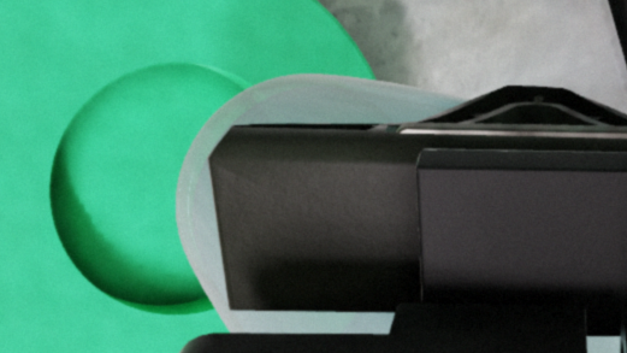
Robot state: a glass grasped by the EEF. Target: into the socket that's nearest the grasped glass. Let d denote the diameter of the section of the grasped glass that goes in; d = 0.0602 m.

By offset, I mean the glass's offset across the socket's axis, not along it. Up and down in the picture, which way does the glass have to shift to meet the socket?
Down
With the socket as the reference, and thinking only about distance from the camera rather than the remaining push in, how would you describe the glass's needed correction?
Closer to the camera
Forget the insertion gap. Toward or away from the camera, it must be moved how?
Toward the camera
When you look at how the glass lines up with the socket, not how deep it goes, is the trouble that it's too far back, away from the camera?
Yes
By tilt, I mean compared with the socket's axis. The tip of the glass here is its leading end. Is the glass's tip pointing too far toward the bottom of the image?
No
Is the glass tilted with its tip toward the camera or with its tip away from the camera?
It's tilted 5.1° with its tip toward the camera.
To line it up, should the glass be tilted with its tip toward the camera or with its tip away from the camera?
Tilt it 5.1° with its tip away from the camera.
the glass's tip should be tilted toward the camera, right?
no
